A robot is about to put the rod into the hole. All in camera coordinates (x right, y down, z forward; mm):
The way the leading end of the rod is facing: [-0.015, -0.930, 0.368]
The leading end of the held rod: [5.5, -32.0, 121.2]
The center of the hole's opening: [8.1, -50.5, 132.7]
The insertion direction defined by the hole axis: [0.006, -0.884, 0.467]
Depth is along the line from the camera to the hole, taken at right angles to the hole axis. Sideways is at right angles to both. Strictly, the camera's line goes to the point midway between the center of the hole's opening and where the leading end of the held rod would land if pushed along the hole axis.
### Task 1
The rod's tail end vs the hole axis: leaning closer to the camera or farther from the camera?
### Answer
Farther
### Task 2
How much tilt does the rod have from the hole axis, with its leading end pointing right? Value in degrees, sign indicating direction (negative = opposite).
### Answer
-0.8
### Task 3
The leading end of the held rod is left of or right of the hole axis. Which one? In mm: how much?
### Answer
Left, 2 mm
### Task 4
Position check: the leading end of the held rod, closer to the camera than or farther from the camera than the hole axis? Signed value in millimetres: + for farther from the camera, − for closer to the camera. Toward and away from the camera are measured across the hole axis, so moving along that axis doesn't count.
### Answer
-2
